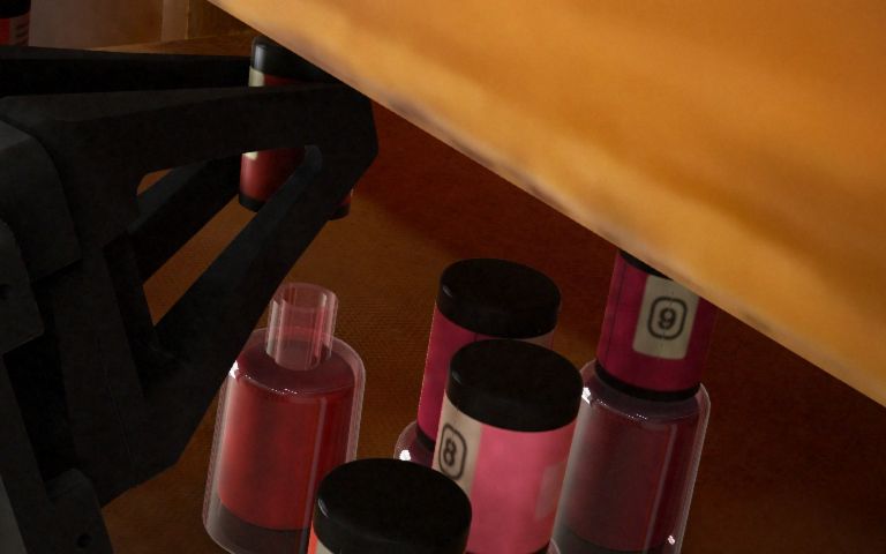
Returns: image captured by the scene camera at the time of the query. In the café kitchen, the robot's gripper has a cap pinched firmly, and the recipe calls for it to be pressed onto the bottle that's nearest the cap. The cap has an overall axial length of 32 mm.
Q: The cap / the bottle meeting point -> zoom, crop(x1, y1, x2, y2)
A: crop(120, 10, 550, 440)
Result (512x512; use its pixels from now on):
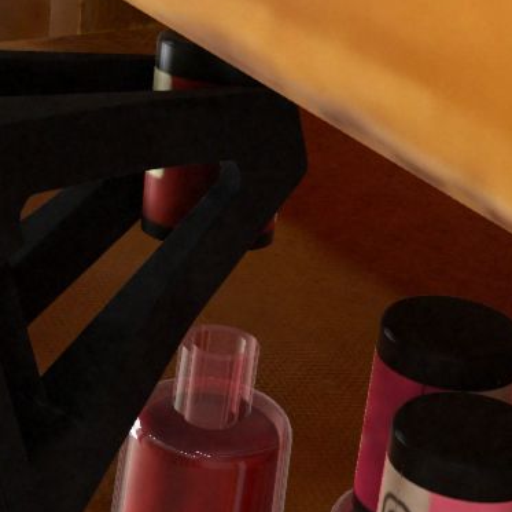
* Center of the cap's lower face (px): [207, 232]
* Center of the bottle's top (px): [219, 342]
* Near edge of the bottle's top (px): [217, 360]
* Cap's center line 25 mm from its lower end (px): [223, 81]
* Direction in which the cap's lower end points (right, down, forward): [-0.12, 0.95, 0.28]
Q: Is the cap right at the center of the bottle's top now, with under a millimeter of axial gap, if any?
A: No
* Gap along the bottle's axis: 15.3 mm
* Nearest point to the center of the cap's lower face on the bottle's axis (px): [231, 256]
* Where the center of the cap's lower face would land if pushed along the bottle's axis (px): [196, 317]
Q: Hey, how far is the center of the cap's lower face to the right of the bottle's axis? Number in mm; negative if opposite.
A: -4.3
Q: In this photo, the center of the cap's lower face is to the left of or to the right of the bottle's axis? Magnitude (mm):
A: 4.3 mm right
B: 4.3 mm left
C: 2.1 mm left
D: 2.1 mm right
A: B
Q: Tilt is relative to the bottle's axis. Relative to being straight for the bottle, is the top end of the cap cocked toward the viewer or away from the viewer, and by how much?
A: Away from the viewer, 8.8°
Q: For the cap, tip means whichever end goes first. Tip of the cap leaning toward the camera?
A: Yes
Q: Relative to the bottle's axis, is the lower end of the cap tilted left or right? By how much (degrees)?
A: Right, 1.3°
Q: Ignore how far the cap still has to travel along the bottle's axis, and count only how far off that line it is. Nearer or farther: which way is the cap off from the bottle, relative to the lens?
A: Farther
